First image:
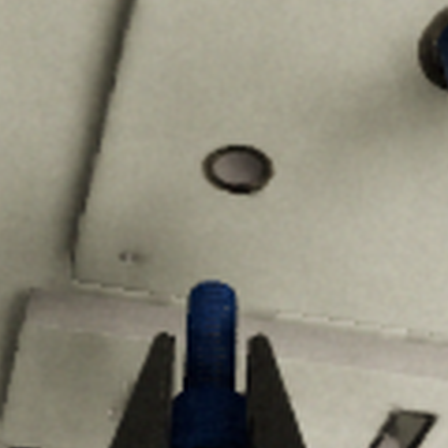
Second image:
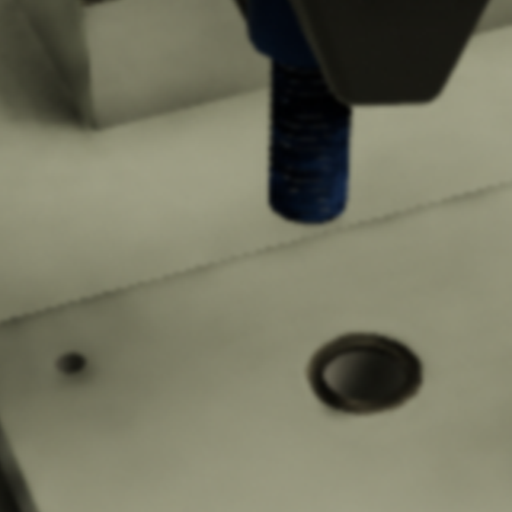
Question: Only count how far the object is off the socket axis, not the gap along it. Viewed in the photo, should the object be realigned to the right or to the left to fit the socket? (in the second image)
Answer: Right
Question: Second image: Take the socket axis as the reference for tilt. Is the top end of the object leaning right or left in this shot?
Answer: Right.
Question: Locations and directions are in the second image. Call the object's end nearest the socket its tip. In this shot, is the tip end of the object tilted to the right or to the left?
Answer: It's tilted to the left.
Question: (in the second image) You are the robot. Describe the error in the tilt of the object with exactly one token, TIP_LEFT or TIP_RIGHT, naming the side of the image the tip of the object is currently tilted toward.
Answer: TIP_LEFT
